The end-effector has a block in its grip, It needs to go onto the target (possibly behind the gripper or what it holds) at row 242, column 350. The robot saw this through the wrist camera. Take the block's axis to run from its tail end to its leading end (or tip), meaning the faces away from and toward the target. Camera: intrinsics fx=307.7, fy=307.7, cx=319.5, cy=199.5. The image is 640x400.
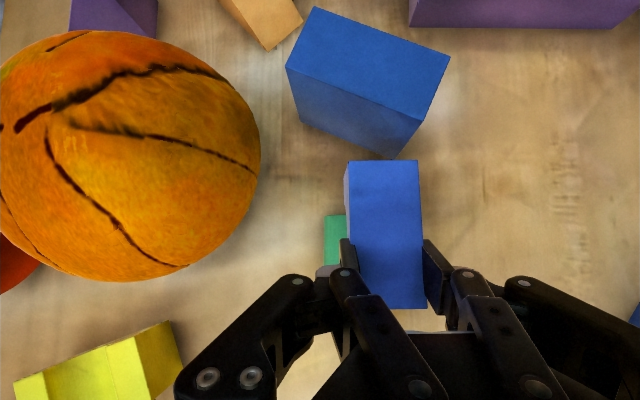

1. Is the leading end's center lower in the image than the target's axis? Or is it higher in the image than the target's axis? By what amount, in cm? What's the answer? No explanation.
0.44 cm higher

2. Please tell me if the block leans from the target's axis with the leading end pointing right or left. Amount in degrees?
3° left

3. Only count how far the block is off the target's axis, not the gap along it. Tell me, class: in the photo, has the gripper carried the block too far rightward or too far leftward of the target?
It has carried it too far rightward.

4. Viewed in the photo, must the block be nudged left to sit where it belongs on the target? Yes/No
Yes
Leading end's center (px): (374, 235)
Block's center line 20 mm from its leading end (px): (380, 233)
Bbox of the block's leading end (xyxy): [343, 176, 406, 297]
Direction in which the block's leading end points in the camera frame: [0.00, 0.15, 0.99]
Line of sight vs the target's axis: 3°
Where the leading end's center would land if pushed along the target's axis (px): (373, 235)
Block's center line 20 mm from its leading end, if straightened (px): (378, 234)
